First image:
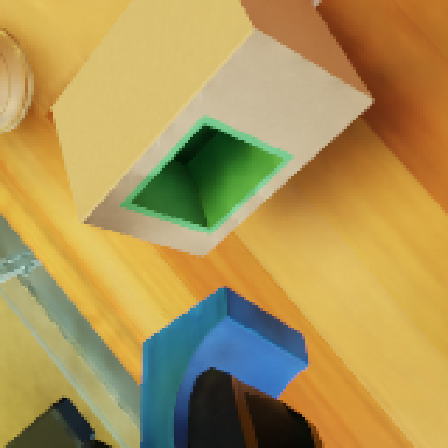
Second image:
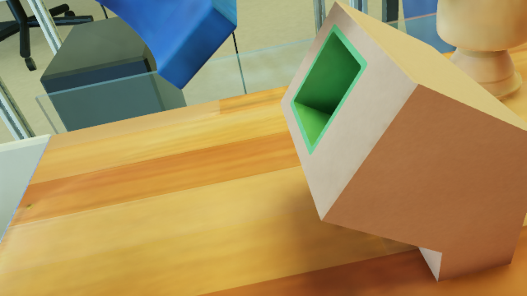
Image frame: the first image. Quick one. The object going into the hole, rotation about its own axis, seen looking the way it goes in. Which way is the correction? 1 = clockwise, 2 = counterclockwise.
2

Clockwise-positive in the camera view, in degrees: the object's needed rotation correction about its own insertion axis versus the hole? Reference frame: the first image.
-4°

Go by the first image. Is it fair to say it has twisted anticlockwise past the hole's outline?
No

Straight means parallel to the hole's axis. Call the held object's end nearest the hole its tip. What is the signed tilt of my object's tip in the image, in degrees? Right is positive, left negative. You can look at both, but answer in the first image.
11°

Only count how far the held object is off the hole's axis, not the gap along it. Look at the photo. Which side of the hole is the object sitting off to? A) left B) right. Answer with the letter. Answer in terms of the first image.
A

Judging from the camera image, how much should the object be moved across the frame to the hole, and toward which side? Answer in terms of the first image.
10.5 mm toward the right

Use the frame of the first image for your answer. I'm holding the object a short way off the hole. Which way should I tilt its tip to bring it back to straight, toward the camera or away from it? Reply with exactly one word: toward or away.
toward

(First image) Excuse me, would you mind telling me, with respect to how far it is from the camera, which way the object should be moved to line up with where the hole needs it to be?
Nearer the camera

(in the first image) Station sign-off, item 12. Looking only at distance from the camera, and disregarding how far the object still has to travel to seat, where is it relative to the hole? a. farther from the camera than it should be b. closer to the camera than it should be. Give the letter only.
a
